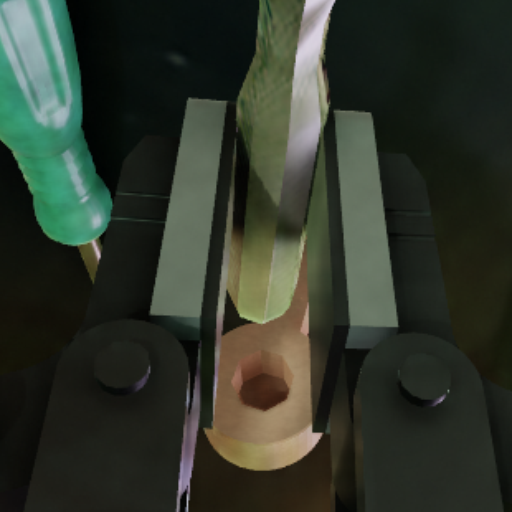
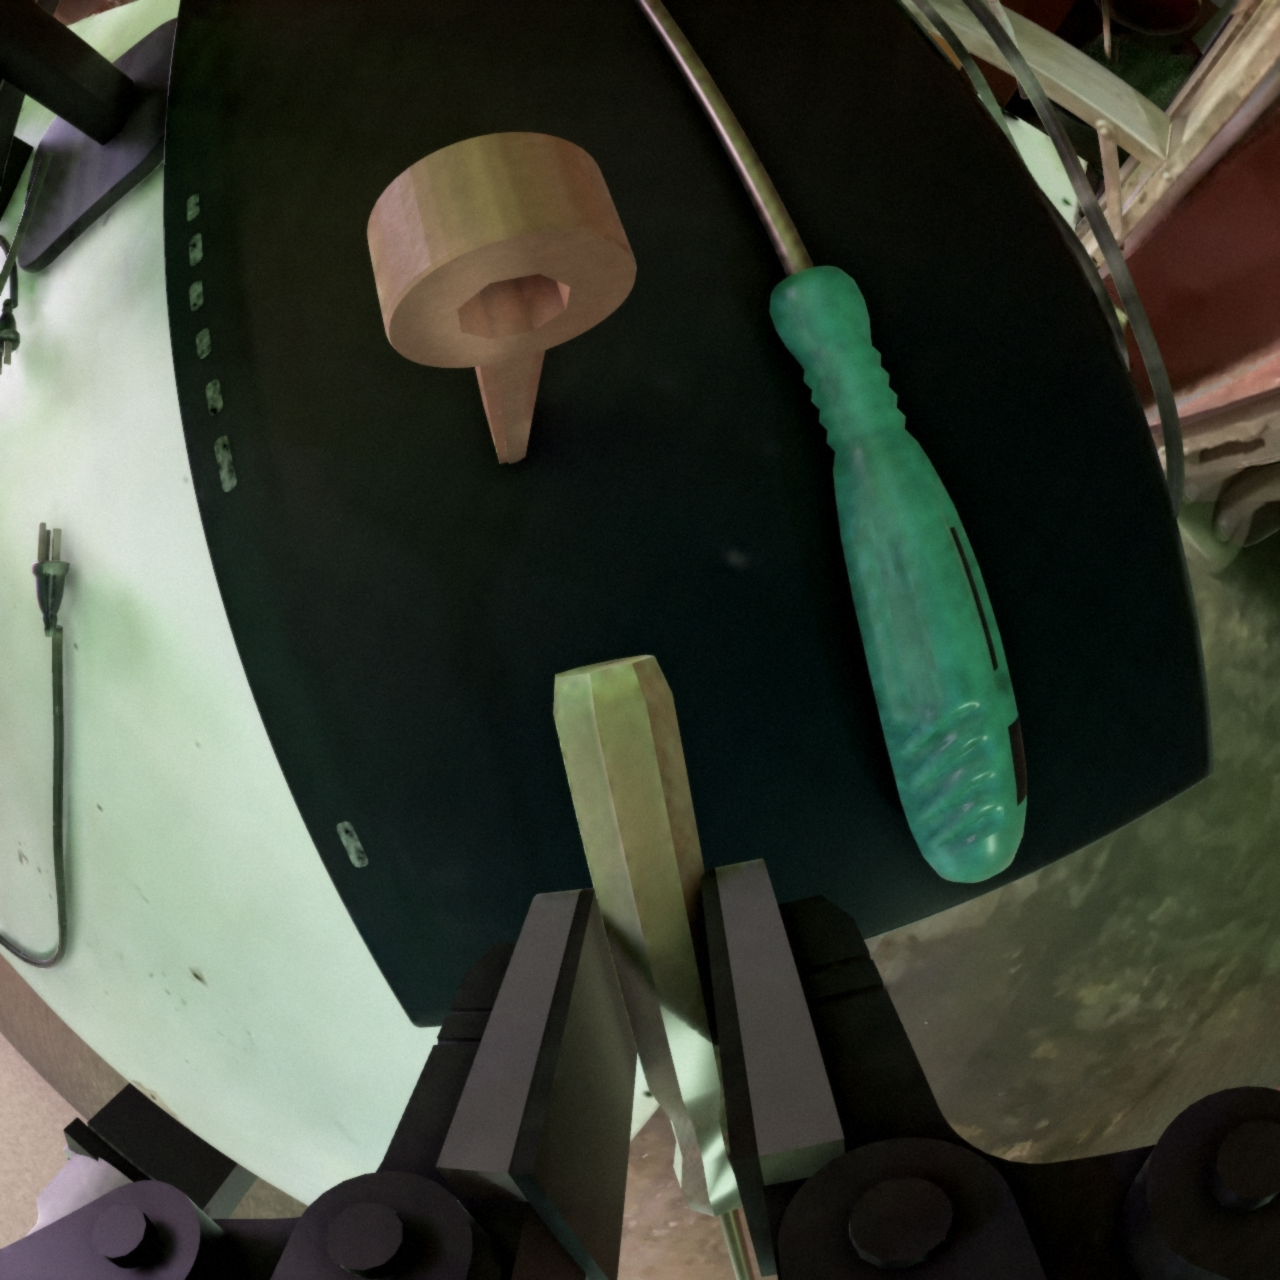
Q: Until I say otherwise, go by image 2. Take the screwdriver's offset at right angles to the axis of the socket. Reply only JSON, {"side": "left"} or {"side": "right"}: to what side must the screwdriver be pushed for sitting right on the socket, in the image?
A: {"side": "right"}

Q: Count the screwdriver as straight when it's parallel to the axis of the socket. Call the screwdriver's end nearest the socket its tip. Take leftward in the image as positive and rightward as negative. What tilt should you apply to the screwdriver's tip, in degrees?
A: 6°

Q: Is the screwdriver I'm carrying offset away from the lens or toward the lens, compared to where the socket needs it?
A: It's offset toward the lens.

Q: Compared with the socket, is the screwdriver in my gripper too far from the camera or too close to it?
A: It's too close to the camera.

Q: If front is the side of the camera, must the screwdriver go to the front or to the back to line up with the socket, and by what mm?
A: To the back, 3.5 mm.
